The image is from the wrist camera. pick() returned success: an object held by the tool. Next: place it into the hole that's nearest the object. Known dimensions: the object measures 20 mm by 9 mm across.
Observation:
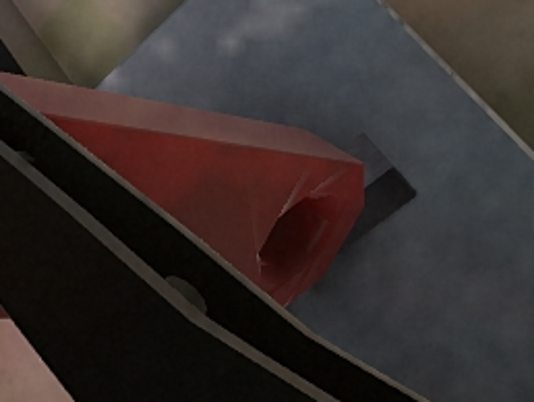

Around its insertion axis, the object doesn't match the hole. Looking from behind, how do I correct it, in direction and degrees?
Clockwise by 20°
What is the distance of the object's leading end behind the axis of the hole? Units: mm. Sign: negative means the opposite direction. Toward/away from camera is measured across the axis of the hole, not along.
0
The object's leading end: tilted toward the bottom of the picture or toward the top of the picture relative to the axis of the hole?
up
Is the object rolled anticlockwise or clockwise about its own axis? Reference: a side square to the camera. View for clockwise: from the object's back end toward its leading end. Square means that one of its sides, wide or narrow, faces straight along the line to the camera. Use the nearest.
clockwise
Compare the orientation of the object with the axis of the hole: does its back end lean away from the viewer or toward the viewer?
away
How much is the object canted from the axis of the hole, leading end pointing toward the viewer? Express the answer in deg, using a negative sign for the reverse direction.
+14
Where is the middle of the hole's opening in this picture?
(320, 216)
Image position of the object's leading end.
(315, 221)
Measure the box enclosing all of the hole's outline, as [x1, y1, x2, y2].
[231, 131, 419, 298]
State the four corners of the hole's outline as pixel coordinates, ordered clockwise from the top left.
(231, 236), (363, 131), (419, 194), (278, 298)
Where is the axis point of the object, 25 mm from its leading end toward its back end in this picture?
(186, 211)
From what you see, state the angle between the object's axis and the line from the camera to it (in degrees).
31°
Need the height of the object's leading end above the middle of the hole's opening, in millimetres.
2 mm
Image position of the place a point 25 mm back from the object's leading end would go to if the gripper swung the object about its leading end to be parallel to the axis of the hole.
(240, 211)
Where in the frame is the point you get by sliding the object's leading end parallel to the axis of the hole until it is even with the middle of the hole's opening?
(320, 222)
